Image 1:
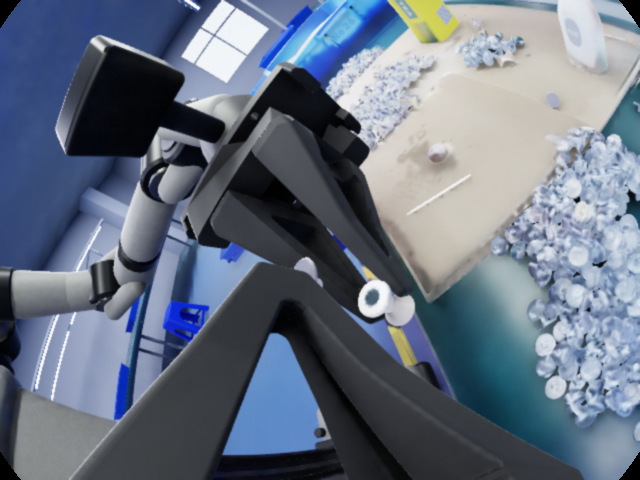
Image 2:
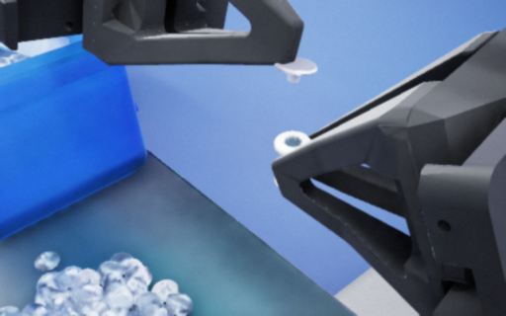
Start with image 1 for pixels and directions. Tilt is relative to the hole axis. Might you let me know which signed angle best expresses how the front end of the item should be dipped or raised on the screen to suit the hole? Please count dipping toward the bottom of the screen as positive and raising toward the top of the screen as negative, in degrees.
+10°

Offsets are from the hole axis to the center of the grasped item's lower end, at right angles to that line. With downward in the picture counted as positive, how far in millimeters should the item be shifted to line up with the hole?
-2.6 mm
